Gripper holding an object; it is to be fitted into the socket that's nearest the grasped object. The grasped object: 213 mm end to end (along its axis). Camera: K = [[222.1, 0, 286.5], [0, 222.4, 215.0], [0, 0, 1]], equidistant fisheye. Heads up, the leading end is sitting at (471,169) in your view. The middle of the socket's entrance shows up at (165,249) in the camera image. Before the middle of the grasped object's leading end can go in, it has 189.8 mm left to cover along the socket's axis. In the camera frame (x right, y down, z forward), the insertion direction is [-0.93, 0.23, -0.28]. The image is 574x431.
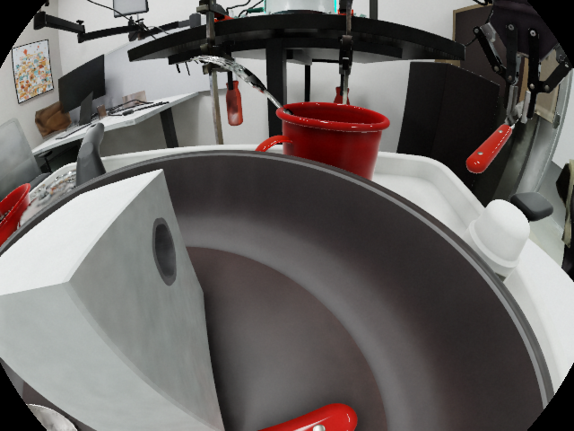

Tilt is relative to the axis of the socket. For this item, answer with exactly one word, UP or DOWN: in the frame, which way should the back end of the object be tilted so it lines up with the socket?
DOWN
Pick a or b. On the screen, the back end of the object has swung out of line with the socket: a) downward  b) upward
b
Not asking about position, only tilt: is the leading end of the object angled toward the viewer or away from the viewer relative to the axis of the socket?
Away
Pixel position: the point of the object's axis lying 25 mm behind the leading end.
(484,155)
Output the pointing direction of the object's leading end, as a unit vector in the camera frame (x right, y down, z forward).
[-0.84, 0.55, -0.05]
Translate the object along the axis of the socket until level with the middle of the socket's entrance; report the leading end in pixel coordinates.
(163,242)
